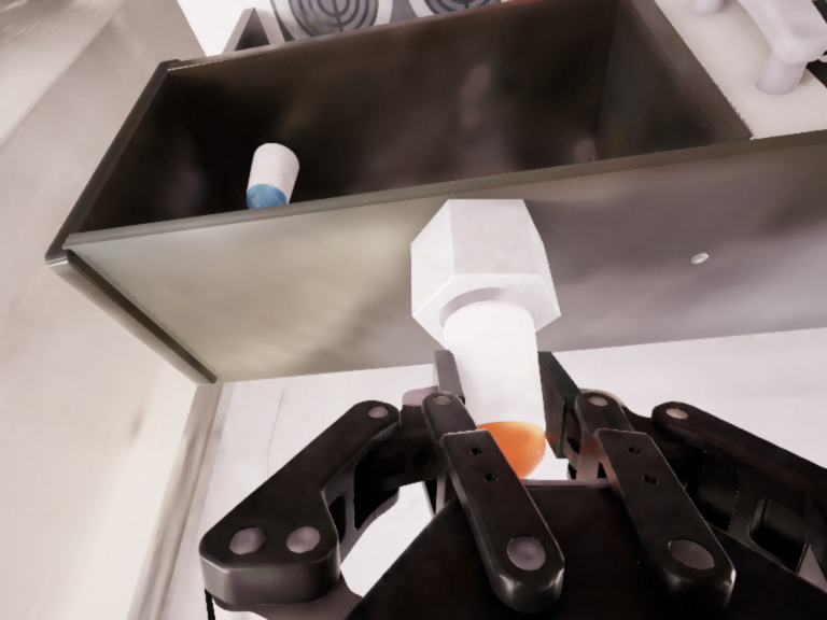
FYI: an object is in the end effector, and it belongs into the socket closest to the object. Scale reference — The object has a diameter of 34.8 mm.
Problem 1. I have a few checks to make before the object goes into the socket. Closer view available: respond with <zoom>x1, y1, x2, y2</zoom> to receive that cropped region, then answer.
<zoom>280, 180, 610, 510</zoom>
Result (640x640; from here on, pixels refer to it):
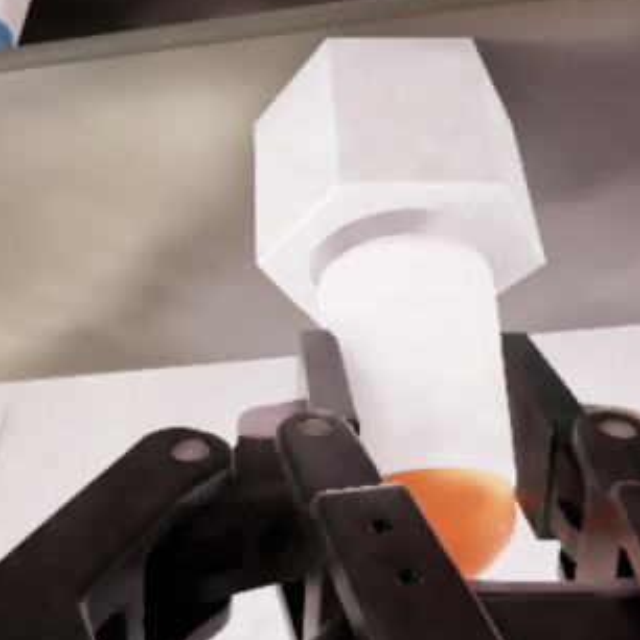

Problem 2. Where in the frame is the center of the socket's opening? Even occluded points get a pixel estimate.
[401, 265]

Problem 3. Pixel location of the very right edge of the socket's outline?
[496, 253]

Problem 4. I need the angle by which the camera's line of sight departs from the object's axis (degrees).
58°

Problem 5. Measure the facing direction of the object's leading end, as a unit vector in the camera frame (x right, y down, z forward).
[-0.01, -0.83, 0.56]

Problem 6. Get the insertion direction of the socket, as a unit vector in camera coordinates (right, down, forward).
[-0.01, -0.82, 0.58]

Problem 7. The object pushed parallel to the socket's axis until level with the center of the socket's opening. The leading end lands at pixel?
[398, 246]

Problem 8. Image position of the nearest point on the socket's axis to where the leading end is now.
[405, 294]

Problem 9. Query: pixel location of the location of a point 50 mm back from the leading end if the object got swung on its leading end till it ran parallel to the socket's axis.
[434, 519]

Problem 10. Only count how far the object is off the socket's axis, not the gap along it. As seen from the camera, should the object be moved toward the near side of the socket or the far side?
far

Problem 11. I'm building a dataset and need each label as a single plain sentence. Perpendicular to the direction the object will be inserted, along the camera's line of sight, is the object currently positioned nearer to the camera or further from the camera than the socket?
It is positioned nearer to the camera.
